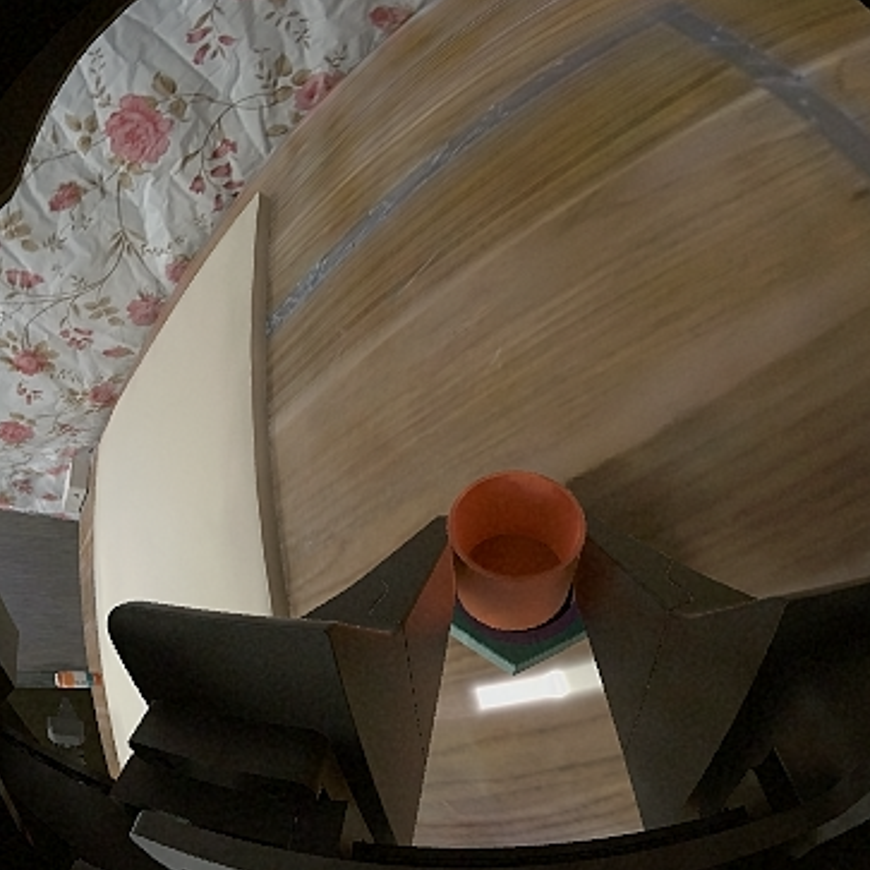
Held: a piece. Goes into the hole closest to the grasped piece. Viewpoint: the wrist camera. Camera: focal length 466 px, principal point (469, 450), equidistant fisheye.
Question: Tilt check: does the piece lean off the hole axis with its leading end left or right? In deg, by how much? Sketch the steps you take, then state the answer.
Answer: Leading end at (512, 580)
20 mm back along its center line: (515, 535)
If it were straight, that would be at (513, 551)
The difference has a component of 0.7 px right
At about 4.72 px/mm, that's 0.7 / 4.72 = 0.1 mm
Its back end leans asin(0.1 / 20) = 0° that way
Answer: 0 deg

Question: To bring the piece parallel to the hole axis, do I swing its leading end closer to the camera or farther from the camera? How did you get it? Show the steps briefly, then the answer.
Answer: If it were straight, the piece would be seen about 18° from end-on
It's seen about 29° from end-on
Its back end leans 29 - 18 = 11° farther from the camera, so its leading end points closer to the camera
Answer: Farther

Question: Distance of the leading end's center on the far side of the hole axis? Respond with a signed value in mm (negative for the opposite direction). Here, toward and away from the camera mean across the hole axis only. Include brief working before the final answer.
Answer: Leading end at (512, 580), hole at (520, 573)
Gap along the axis ≈ 7.1 mm
Pushed straight in, it lands at (511, 588)
Its miss has a component of 15.3 px closer to the camera
Scale that way ≈ 3.57 px/mm
Offset = 15.3 / 3.57 = 4.3 mm
Answer: -4.3

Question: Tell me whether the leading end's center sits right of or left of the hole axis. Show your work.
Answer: Leading end at (512, 580), hole at (520, 573)
Gap along the axis ≈ 7.1 mm
Pushed straight in, it lands at (511, 588)
Its miss has a component of 8.0 px left
Scale that way ≈ 3.78 px/mm
Offset = 8.0 / 3.78 = 2.1 mm
Answer: Left
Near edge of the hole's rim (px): (515, 631)
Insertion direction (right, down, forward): [0.07, 0.55, 0.83]
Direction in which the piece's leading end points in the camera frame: [0.03, 0.70, 0.71]
